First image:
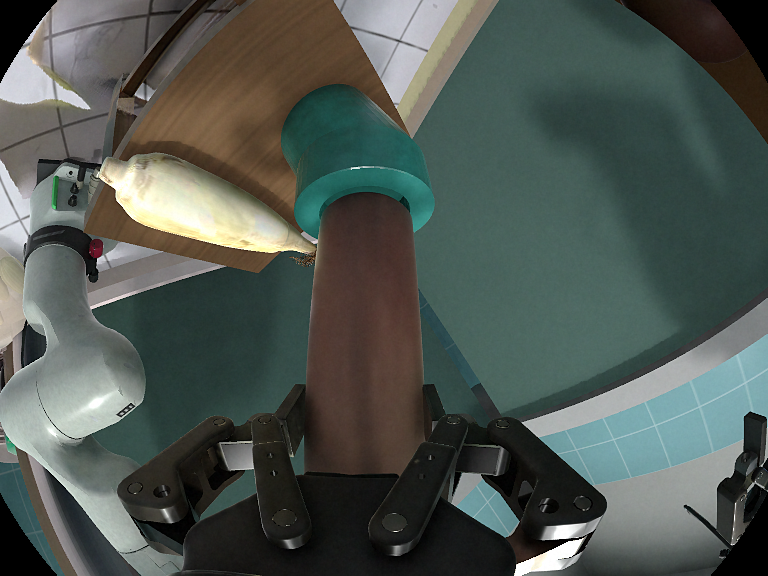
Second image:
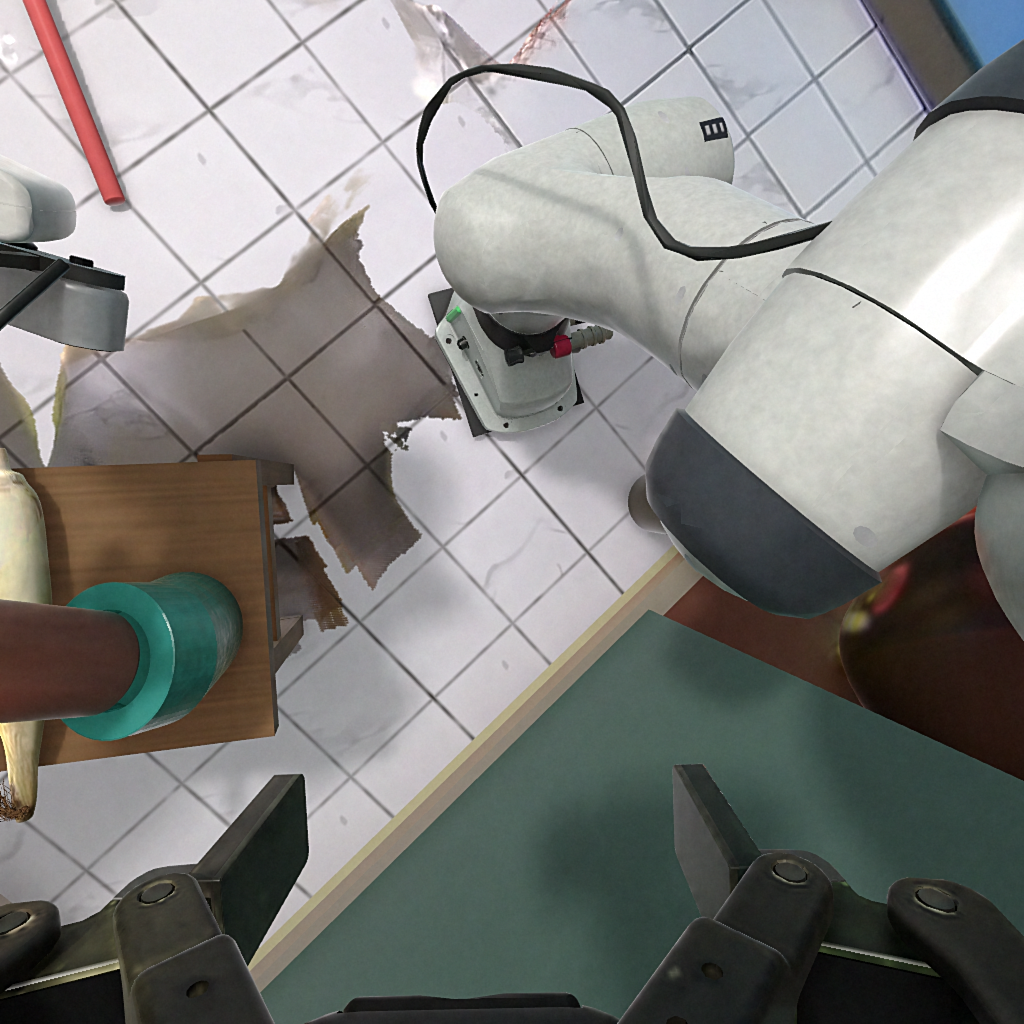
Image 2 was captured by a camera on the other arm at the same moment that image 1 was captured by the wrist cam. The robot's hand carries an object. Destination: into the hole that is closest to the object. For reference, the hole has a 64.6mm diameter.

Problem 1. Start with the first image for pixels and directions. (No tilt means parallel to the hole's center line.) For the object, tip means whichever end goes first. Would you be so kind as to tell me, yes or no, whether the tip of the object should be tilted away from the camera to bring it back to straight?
No
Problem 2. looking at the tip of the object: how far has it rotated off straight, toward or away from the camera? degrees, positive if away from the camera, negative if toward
+7°
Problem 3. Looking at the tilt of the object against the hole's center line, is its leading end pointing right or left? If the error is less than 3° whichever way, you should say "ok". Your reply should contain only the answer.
right
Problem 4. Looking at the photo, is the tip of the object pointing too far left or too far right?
It's pointing too far right.
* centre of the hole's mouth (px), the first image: (364, 214)
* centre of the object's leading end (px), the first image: (366, 221)
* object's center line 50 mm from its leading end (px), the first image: (365, 285)
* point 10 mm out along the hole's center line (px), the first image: (365, 226)
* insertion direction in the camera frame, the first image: [-0.09, -0.94, 0.33]
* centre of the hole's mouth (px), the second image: (106, 660)
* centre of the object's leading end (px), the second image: (99, 662)
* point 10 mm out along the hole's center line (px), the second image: (93, 662)
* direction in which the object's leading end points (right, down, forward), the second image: [0.23, 0.25, 0.94]
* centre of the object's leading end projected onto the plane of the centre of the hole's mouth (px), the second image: (107, 661)
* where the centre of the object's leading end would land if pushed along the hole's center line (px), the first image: (365, 214)
